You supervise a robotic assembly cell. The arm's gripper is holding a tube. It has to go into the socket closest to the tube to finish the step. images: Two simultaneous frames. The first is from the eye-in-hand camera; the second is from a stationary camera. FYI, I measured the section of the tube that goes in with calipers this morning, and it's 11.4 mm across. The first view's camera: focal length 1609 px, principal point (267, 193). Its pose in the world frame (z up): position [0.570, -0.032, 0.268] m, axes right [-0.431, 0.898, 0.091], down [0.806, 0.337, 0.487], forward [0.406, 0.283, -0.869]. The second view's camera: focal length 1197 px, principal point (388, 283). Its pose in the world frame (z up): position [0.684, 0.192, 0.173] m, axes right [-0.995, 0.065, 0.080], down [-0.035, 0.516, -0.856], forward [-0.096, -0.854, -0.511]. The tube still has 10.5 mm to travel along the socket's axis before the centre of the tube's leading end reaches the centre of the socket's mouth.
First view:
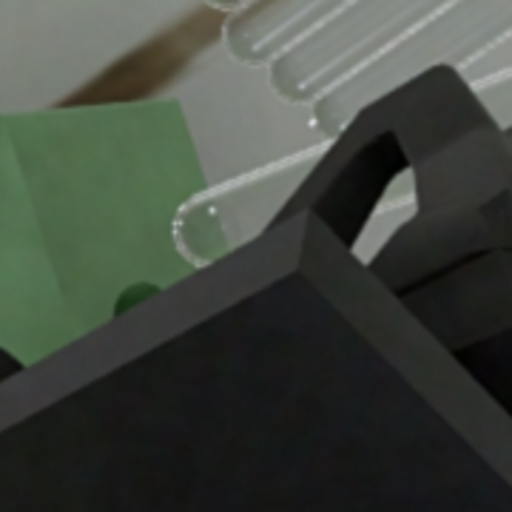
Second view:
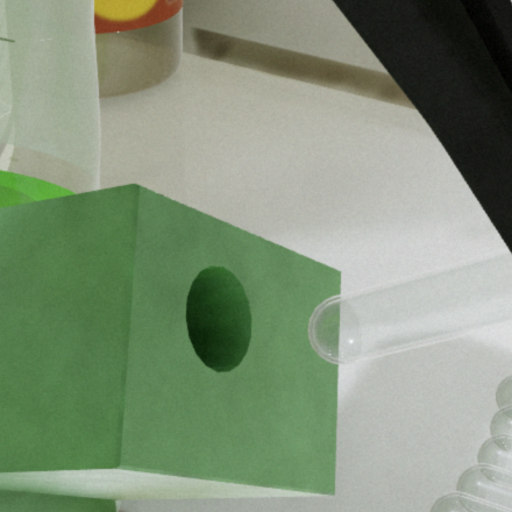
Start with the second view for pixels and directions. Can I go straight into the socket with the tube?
Not yet. Tilt the tube's rear end 8° down in the image, pivoting on its leading end. Move the tube 5 mm up in the image and 11 mm towards the camera. Then guide it straight in.
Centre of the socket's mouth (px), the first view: (154, 337)
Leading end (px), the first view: (187, 239)
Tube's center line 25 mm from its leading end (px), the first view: (306, 194)
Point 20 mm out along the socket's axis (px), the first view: (254, 299)
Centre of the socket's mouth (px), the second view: (220, 318)
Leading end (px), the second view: (314, 337)
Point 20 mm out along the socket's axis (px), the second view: (325, 307)
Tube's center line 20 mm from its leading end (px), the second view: (418, 310)
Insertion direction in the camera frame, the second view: [-0.87, 0.10, 0.48]
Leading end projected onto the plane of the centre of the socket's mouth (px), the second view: (262, 342)
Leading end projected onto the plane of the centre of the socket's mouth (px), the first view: (136, 261)
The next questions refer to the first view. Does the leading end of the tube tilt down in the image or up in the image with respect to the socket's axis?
Up
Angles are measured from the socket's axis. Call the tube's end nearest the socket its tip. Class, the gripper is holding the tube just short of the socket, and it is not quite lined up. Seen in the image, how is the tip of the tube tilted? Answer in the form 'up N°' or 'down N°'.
up 2°
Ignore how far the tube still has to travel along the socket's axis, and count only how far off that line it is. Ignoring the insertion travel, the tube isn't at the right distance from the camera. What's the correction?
Bring it closer to the camera.
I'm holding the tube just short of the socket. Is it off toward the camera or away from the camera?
It's off away from the camera.
